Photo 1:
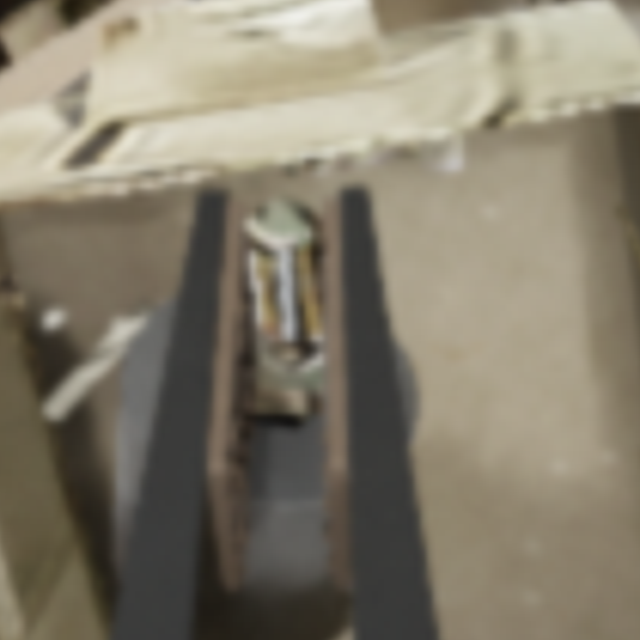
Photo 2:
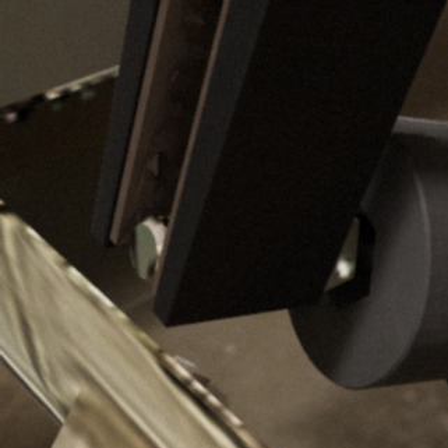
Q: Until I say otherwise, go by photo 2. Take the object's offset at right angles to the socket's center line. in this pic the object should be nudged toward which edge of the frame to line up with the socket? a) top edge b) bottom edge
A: b
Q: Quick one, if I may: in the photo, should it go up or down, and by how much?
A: Down, 2 mm
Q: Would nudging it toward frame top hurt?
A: Yes
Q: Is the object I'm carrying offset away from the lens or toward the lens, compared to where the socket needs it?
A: It's offset away from the lens.
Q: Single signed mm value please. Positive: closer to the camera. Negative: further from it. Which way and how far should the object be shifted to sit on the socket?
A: 3
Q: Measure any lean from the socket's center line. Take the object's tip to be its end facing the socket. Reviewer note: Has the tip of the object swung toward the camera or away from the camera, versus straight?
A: The tip has swung 9° away from the camera.
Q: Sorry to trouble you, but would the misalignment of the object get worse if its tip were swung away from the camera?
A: Yes
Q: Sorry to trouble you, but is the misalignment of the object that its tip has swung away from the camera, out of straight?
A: Yes
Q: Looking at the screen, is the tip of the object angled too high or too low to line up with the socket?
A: Too high
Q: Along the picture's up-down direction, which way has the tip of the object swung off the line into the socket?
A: Upward
